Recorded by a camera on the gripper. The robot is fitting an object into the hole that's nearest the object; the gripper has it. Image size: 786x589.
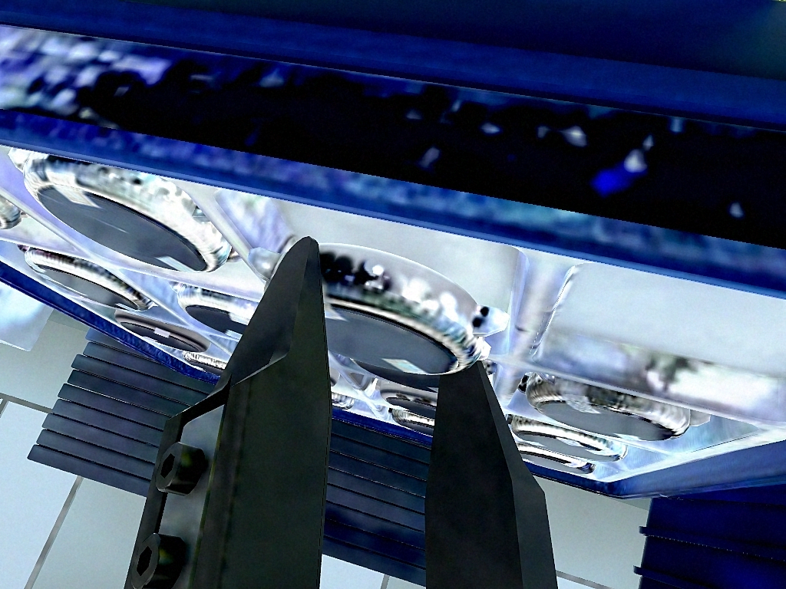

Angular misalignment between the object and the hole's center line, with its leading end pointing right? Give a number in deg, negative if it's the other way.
-1
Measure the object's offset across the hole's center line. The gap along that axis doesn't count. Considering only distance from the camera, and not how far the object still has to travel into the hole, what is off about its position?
It is too close to the camera
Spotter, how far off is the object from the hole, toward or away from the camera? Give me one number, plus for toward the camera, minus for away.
+2.3 mm
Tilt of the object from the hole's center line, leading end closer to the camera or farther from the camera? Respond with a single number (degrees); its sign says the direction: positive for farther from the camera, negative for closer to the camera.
1
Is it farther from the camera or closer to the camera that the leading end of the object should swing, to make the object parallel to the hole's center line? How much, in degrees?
Closer, 1°
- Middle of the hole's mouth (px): (383, 287)
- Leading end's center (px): (383, 287)
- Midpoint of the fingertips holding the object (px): (384, 296)
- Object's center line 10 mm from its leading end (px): (370, 331)
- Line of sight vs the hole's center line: 70°
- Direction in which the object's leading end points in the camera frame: [0.27, -0.90, 0.34]
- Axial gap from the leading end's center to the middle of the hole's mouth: 0.8 mm
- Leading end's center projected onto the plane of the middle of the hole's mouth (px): (384, 284)
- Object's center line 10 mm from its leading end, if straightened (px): (369, 331)
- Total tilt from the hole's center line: 1°
